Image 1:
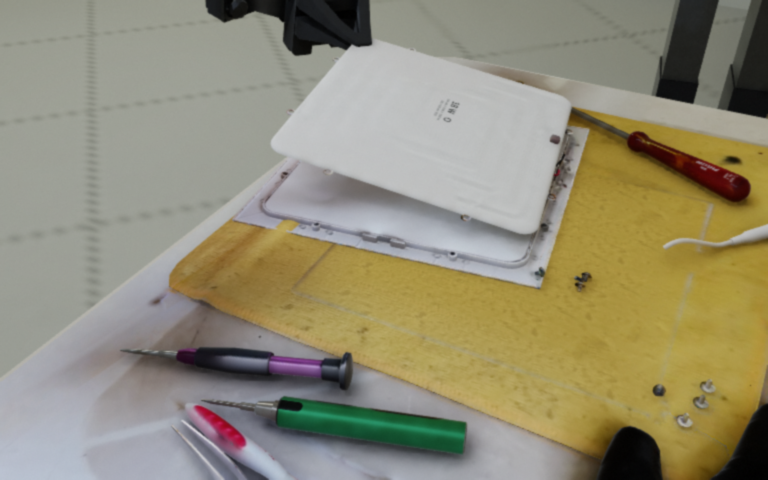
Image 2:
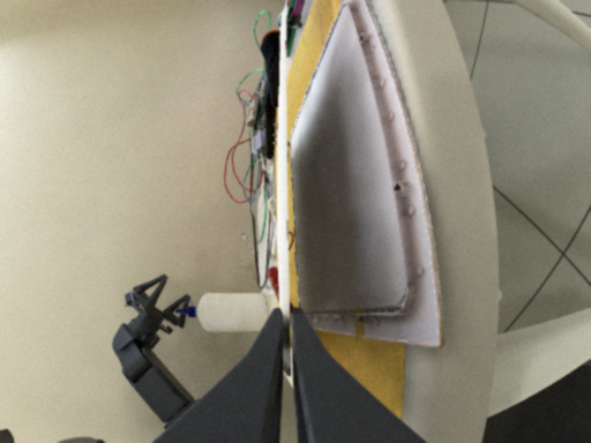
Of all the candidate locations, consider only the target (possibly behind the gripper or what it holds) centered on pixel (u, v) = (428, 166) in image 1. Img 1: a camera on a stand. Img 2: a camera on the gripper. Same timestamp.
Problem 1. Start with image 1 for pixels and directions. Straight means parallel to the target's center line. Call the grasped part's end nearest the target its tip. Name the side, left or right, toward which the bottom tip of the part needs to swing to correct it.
right

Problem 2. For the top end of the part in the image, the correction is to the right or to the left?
left

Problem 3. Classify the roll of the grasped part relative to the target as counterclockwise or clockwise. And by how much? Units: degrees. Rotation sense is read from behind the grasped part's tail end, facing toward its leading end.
Counterclockwise, 1 degree

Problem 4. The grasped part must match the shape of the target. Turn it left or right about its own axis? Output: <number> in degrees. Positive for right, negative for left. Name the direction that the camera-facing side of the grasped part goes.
-1

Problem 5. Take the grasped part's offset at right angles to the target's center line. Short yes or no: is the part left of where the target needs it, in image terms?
No

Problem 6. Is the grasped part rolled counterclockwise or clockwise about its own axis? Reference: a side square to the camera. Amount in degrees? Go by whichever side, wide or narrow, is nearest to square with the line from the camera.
Clockwise, 9 degrees

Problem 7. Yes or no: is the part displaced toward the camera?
No

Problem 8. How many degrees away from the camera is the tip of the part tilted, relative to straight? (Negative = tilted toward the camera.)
5°

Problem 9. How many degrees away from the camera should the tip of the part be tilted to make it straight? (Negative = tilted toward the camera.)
-5°
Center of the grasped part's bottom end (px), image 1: (434, 123)
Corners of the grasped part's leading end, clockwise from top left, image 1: (356, 31), (582, 101), (542, 248), (253, 150)
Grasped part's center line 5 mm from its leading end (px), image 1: (436, 117)
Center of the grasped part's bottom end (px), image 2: (286, 207)
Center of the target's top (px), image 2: (319, 182)
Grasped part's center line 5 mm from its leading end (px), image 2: (279, 207)
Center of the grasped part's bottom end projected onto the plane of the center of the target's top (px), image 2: (323, 208)
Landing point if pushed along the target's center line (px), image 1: (433, 153)

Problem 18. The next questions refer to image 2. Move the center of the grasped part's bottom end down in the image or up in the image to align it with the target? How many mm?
Up, 19.0 mm

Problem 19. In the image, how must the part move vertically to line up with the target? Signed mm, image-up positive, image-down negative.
+19.0 mm
